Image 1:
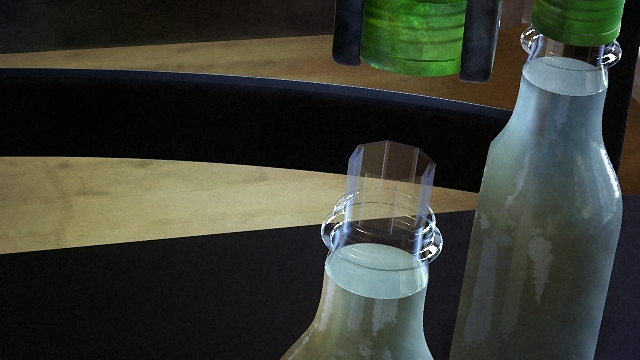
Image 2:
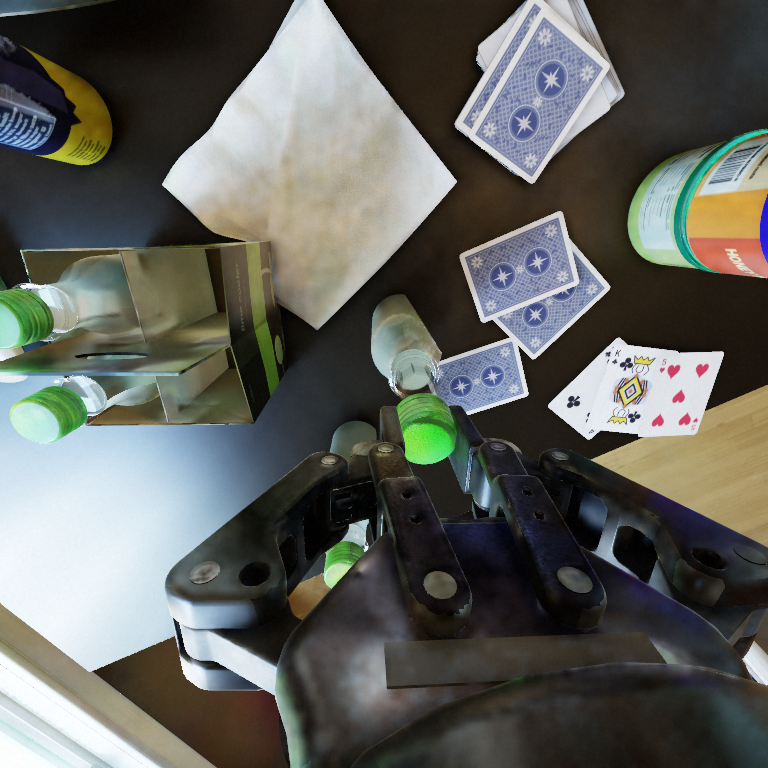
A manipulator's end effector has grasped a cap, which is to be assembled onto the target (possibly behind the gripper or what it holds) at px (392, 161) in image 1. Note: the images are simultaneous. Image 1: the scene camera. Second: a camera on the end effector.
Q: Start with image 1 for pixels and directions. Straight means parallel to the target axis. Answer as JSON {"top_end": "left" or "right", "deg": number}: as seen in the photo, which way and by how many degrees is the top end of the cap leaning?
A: {"top_end": "left", "deg": 2}
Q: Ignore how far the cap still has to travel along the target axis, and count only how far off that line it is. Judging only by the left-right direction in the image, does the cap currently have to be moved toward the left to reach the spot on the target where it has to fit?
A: Yes
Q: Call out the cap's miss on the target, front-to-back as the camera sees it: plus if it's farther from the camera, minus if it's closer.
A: +1.9 mm
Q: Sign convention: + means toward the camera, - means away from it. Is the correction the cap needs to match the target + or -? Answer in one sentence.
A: The correction is +.
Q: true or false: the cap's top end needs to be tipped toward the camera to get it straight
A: true
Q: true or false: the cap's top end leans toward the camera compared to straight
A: false
